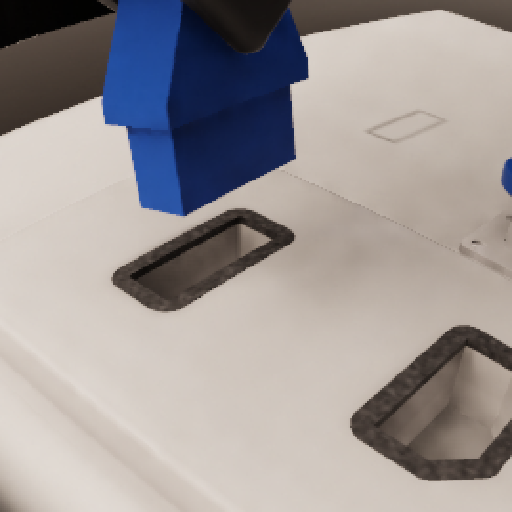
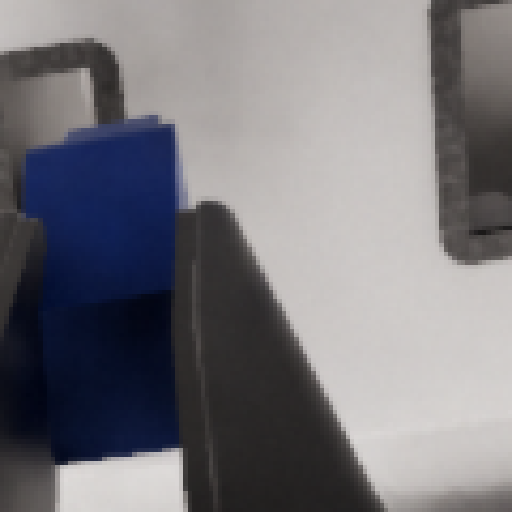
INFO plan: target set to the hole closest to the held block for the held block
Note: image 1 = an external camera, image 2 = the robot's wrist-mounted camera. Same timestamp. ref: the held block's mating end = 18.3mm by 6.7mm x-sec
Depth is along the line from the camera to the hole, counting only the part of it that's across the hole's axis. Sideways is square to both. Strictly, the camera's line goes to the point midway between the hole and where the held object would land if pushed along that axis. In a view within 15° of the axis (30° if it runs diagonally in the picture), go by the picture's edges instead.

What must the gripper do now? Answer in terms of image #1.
Tilt the held block's tail end 7 degrees to the right and 8 degrees nearer to the camera, pivoting on its leading end. Roll it 4 degrees clockwise, as seen from its tail end. Move the held block 2 mm to the left and 4 mm further from the camera. Then push it straight in.

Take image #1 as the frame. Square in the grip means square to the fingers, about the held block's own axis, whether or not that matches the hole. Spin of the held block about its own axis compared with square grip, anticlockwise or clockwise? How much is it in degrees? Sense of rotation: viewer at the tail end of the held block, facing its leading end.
Anticlockwise, 7 degrees
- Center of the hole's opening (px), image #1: (206, 254)
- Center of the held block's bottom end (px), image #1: (221, 180)
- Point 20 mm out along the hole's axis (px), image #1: (205, 105)
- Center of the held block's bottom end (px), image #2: (136, 244)
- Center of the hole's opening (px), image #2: (60, 193)
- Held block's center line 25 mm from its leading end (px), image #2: (117, 373)
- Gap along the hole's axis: 12 mm
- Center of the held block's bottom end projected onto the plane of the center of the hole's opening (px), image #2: (114, 201)
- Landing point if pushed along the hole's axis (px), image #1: (222, 271)

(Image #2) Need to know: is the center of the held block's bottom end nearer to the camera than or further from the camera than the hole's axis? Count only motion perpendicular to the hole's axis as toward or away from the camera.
Further
